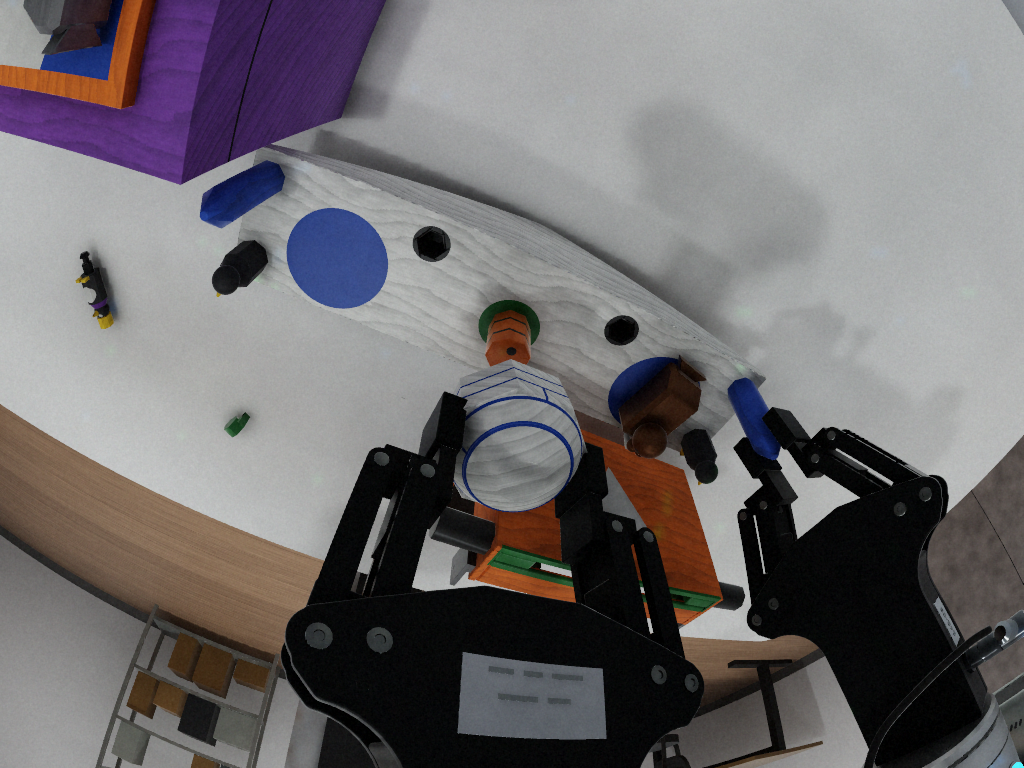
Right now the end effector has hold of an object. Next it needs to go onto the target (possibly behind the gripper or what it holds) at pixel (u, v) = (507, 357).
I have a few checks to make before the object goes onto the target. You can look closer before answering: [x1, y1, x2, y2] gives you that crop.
[390, 270, 690, 570]
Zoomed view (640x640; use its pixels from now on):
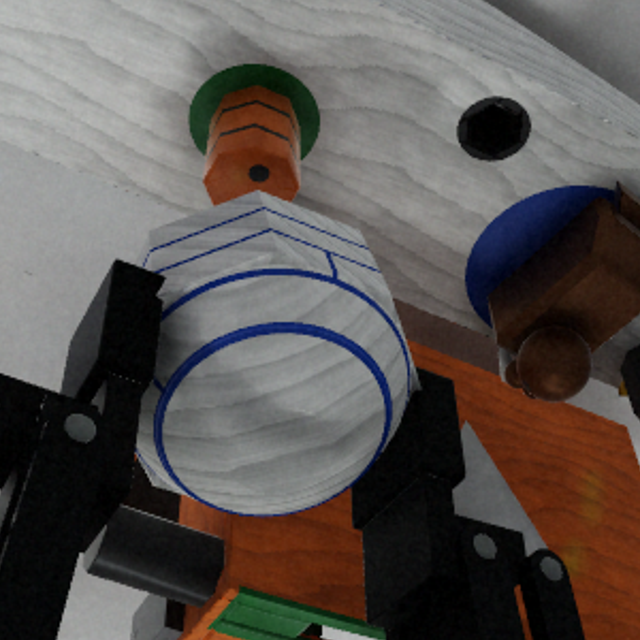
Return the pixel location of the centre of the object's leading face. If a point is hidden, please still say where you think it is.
[250, 321]
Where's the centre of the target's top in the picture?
[250, 186]
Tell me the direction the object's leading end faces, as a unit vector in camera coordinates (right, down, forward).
[-0.12, -0.44, 0.89]
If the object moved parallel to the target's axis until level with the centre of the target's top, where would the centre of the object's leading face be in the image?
[257, 201]
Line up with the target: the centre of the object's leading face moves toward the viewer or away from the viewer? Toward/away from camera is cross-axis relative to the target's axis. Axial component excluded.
toward
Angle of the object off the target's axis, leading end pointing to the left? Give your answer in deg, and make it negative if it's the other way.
8.2
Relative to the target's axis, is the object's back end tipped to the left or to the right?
right
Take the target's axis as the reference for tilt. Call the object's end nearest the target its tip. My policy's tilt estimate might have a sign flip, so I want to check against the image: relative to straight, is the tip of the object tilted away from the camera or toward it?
The tip is tilted away from the camera.
